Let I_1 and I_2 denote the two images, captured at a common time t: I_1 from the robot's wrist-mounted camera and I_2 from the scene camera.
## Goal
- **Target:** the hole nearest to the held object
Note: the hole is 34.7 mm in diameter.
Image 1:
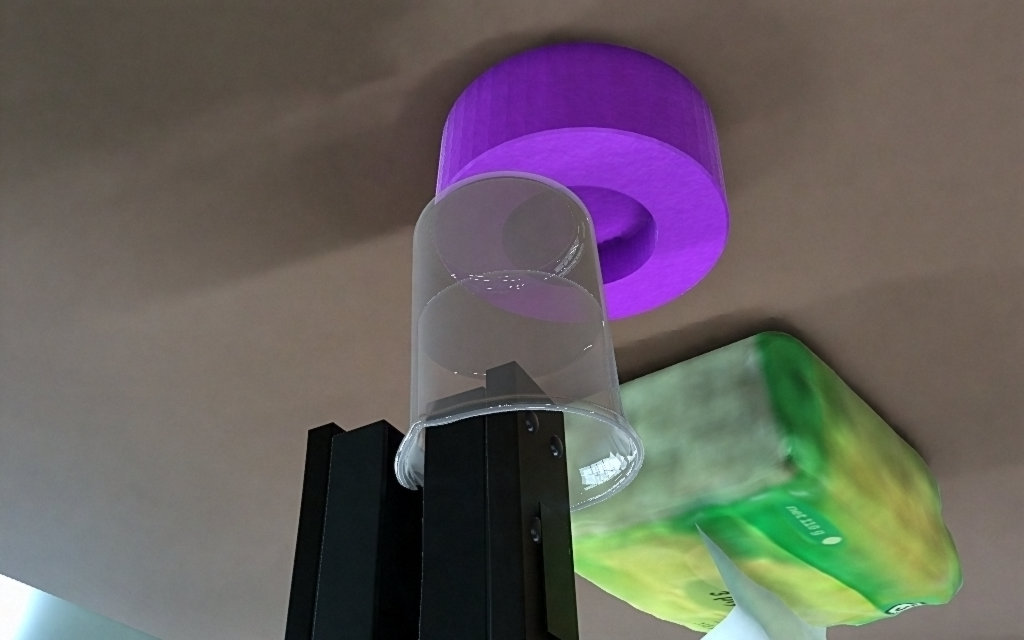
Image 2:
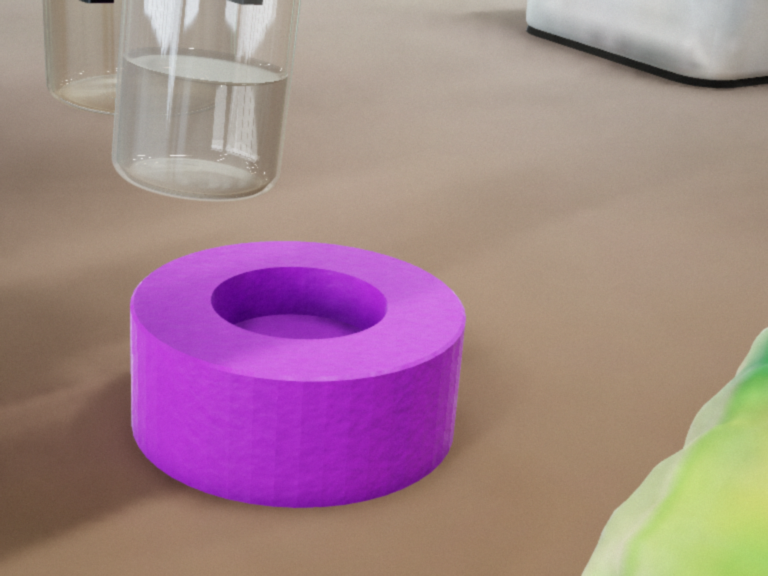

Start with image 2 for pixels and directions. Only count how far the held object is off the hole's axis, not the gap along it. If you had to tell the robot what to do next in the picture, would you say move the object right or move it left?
I'd say move it right.
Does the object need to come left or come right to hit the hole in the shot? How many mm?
Right, 21.4 mm
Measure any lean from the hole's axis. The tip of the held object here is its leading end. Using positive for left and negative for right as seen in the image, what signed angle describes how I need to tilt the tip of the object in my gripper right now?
-4°
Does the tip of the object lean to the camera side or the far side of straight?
It leans to the camera side, by 3°.
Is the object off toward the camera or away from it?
away
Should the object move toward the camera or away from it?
toward
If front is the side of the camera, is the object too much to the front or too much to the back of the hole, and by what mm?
Too much to the back, 18.9 mm.
